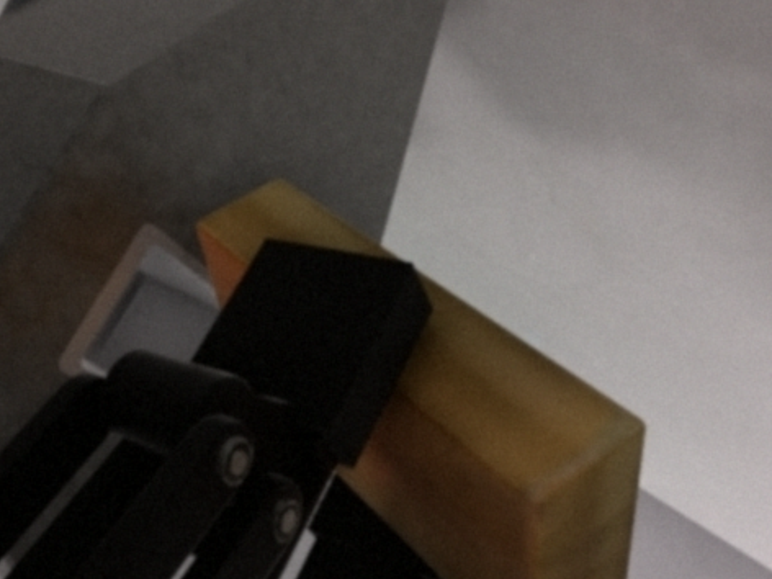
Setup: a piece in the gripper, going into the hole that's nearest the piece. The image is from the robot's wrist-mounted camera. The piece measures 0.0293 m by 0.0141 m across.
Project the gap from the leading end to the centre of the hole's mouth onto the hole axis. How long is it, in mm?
9 mm
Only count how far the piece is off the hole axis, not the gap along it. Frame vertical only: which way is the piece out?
Toward the top
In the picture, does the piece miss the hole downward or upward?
It misses upward in the picture.
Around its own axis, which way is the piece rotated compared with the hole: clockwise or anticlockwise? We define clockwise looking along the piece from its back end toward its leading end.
clockwise
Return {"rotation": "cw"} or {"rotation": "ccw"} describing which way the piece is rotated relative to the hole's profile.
{"rotation": "cw"}
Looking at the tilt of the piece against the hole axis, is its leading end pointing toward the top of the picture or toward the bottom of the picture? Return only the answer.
up
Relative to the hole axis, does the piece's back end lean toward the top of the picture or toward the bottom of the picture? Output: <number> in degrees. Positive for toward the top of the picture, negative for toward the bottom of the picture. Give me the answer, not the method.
-12
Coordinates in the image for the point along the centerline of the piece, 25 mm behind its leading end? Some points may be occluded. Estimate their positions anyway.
(367, 372)
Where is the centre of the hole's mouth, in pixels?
(188, 349)
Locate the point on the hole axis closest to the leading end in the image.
(229, 372)
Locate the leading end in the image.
(257, 280)
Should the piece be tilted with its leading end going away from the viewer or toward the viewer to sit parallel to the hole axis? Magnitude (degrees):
5° toward
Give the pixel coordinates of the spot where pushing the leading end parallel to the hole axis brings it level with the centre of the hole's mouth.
(213, 261)
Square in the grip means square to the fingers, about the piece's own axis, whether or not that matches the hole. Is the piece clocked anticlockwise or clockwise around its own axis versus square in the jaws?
clockwise
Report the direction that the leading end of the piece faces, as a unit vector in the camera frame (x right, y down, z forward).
[-0.53, -0.46, 0.71]
